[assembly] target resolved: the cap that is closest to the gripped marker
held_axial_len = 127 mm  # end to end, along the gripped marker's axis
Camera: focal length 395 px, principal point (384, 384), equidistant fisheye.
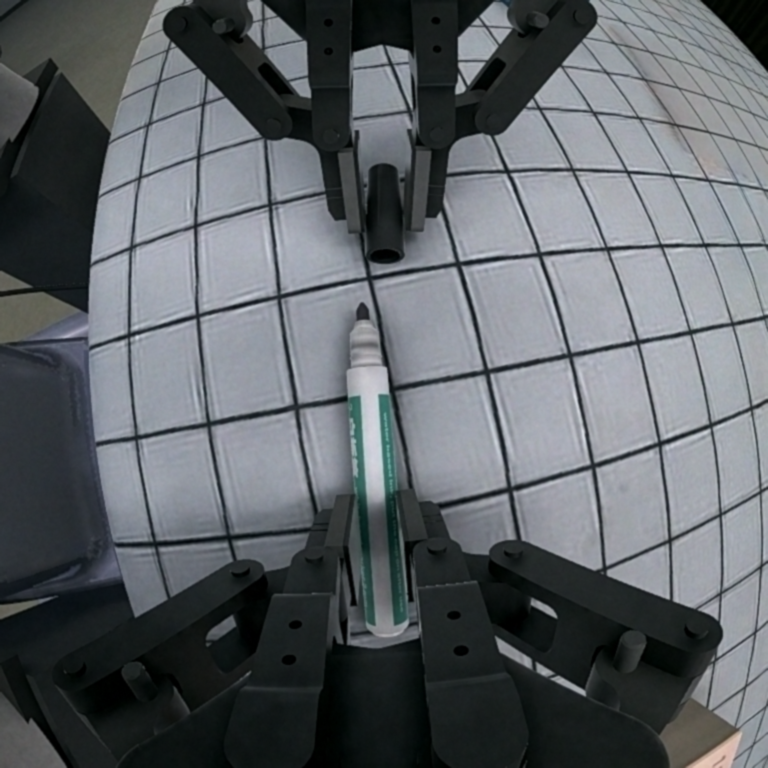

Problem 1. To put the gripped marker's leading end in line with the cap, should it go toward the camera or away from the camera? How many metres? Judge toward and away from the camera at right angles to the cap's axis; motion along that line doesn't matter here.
0.0006 m away
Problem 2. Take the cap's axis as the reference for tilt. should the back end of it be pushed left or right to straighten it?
left
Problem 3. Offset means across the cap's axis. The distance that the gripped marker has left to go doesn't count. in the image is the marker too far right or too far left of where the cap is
too far left
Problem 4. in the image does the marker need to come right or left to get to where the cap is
right
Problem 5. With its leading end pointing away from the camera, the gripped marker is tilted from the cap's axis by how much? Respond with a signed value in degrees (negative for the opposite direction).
-1
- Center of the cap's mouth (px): (385, 256)
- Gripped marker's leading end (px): (362, 302)
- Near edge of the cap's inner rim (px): (385, 249)
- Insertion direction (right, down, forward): [-0.02, -0.99, 0.14]
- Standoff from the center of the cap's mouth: 0.0199 m
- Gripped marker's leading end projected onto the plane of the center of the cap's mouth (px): (361, 255)
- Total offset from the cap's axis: 0.0093 m
